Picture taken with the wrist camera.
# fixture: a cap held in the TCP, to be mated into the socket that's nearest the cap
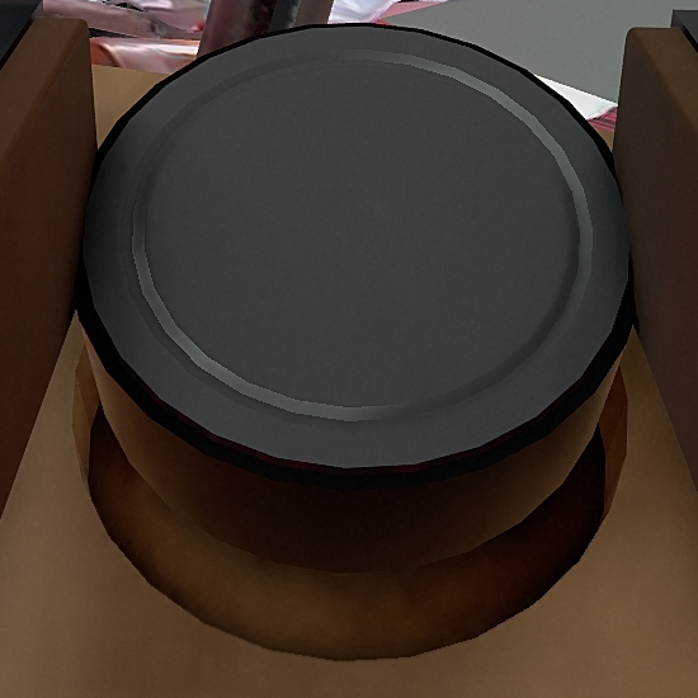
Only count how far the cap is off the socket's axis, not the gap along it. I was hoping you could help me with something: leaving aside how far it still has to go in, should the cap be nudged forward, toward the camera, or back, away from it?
forward
